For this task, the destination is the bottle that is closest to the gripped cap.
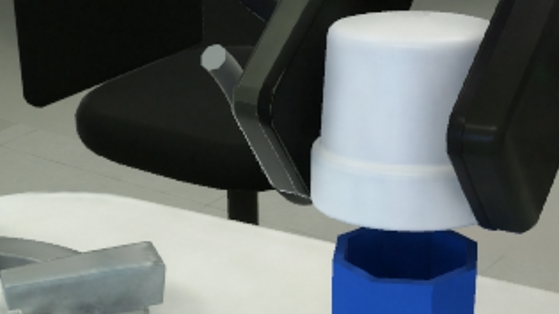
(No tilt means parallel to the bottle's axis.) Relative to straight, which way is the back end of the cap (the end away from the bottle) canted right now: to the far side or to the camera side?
Far side
